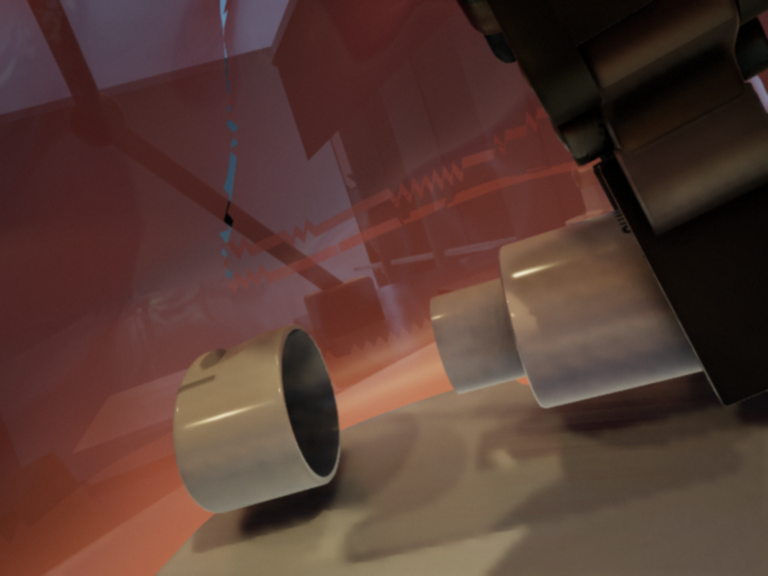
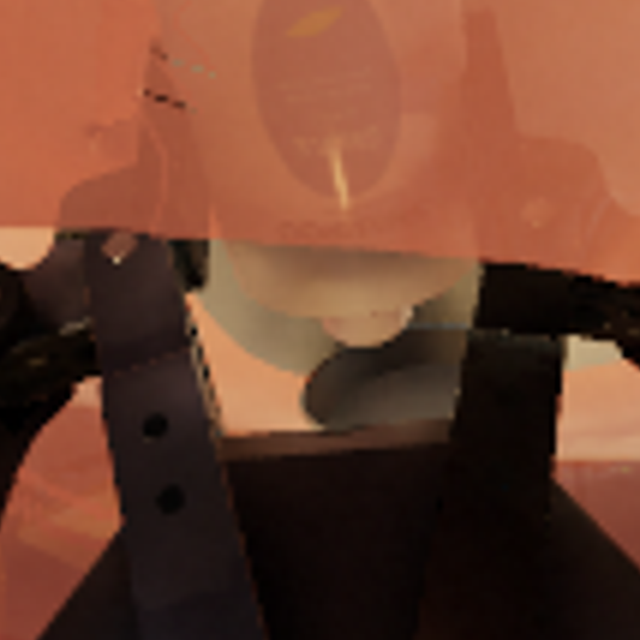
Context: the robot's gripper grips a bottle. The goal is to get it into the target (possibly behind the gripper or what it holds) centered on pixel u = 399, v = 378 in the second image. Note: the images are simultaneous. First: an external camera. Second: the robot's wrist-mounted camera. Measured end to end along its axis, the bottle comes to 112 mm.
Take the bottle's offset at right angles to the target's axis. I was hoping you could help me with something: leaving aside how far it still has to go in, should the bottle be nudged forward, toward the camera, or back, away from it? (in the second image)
back
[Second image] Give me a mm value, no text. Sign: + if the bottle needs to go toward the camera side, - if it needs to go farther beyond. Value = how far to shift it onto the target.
-1.9
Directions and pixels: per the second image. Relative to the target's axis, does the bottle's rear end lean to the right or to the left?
right
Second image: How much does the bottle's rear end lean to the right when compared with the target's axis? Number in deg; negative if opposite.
+9
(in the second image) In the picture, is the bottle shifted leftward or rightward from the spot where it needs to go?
It's shifted leftward.
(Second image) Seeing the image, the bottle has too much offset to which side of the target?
The left
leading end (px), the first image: (446, 345)
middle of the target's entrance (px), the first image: (313, 398)
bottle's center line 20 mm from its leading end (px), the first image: (555, 314)
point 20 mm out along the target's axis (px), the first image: (417, 366)
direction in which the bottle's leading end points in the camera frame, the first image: [-0.93, 0.28, 0.23]
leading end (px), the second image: (365, 309)
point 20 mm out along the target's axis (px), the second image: (374, 320)
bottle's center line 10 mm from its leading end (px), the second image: (359, 274)
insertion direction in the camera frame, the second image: [0.27, 0.73, 0.62]
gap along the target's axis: 26.2 mm
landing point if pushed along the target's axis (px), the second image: (399, 386)
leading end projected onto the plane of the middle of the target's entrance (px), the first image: (309, 387)
